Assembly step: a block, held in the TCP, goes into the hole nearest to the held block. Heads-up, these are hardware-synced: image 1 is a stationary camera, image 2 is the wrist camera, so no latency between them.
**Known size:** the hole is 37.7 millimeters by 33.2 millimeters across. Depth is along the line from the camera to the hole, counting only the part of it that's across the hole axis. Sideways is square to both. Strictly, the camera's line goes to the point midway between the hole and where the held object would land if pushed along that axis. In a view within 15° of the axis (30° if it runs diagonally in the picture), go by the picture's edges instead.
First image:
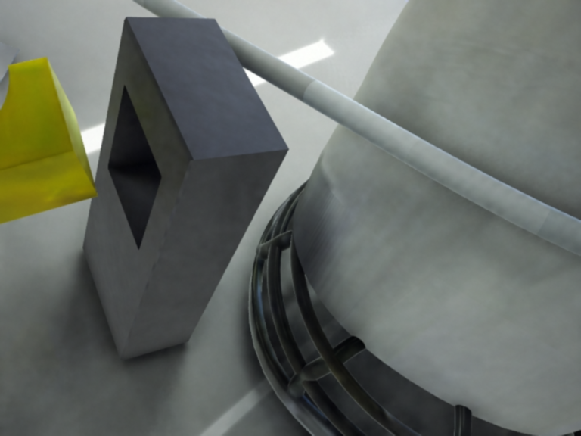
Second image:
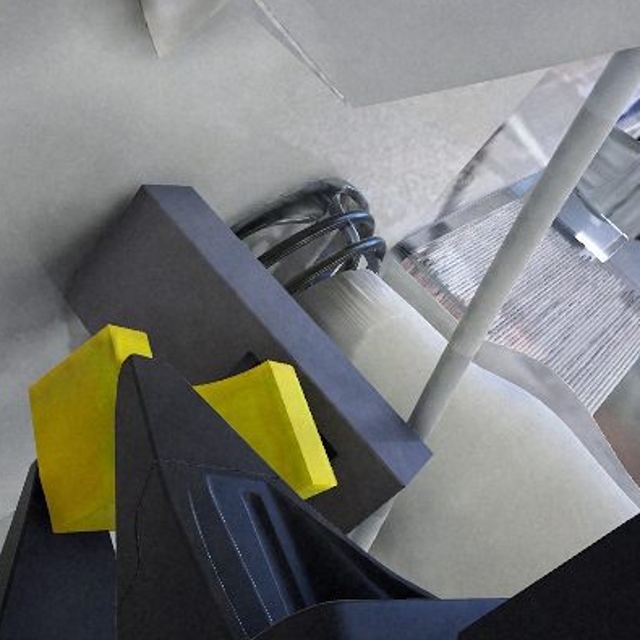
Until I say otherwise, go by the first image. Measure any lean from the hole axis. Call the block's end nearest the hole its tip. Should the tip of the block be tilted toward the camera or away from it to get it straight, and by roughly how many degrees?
Away from the camera, 19°
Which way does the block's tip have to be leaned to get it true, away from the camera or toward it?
Away
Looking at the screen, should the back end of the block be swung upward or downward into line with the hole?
upward
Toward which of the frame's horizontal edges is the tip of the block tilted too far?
Toward the top edge
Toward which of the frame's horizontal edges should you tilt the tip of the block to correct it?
Toward the bottom edge
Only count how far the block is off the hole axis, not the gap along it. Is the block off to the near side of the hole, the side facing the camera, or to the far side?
far
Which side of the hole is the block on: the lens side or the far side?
the far side
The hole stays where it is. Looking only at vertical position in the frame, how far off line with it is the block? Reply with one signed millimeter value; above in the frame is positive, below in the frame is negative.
+12.9 mm
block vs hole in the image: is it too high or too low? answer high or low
high
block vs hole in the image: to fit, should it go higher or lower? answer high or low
low
